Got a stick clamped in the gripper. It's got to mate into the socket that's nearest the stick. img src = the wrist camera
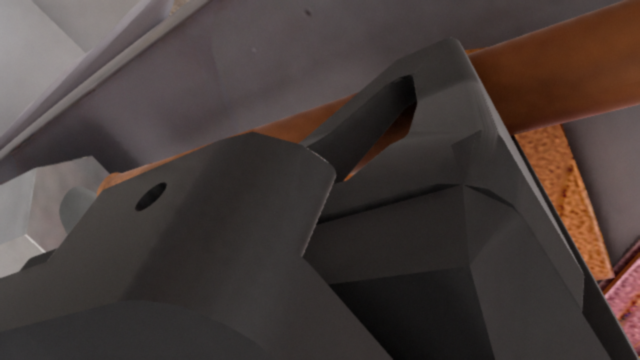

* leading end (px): x=120, y=203
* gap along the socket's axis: 19.1 mm
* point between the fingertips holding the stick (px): x=452, y=91
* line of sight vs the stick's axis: 32.4°
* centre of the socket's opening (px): x=85, y=216
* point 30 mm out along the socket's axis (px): x=140, y=194
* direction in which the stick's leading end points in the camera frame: [-0.73, 0.18, 0.66]
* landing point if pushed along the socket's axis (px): x=86, y=216
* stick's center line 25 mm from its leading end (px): x=164, y=190
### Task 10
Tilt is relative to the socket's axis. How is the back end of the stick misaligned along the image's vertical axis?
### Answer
Tilted down
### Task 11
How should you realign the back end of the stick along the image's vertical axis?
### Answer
Tilt it up
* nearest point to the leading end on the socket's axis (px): x=119, y=202
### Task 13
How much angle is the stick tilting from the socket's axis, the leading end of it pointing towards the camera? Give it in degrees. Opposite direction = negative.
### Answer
-6.9
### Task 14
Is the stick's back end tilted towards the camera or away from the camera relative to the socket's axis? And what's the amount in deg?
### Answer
6.9° towards
